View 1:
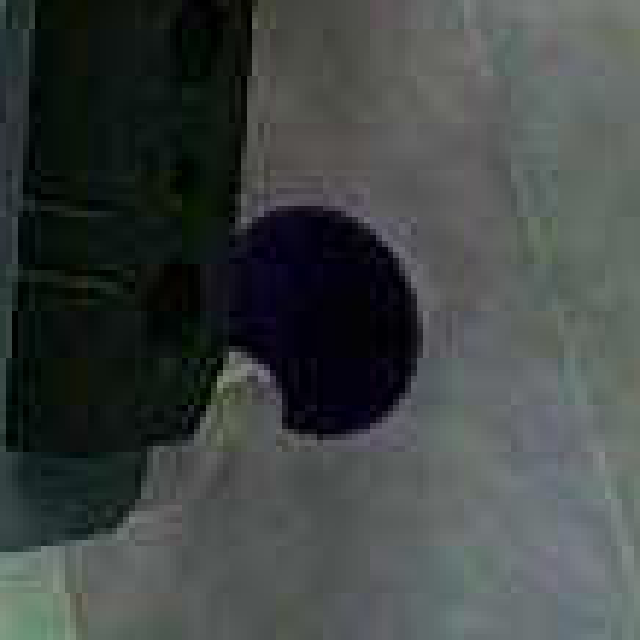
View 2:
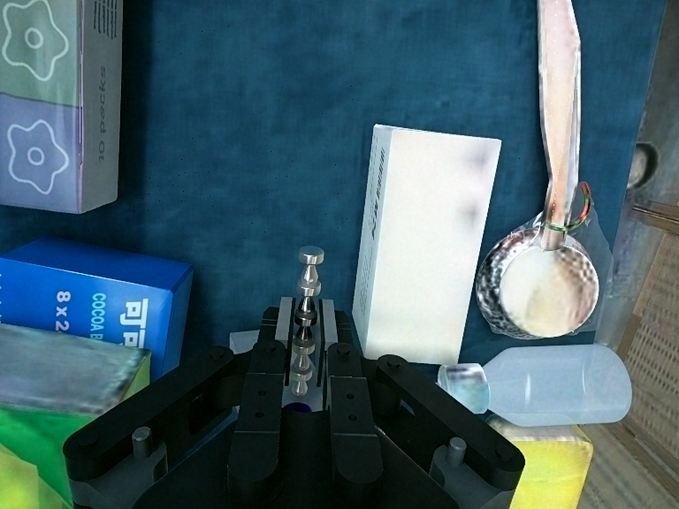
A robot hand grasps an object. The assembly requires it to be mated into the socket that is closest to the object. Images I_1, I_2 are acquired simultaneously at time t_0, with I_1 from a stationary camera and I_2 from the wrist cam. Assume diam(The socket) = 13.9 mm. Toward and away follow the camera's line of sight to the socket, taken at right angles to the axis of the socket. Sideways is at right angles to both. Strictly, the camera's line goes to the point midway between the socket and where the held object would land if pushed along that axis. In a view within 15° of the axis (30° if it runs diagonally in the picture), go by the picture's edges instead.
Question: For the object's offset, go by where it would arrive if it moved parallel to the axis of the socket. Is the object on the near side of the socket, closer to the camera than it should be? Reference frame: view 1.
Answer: No

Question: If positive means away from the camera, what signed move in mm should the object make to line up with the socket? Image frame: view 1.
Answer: -2.3 mm

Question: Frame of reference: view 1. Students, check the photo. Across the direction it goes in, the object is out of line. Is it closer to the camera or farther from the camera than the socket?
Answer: Farther

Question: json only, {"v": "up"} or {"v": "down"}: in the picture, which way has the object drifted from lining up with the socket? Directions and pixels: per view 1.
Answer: {"v": "down"}

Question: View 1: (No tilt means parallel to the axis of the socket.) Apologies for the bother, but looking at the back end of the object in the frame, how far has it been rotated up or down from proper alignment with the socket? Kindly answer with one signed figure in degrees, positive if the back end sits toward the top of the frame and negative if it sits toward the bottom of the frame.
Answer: +7°

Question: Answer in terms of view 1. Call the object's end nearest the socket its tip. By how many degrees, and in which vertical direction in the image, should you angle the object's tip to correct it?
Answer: 7° up
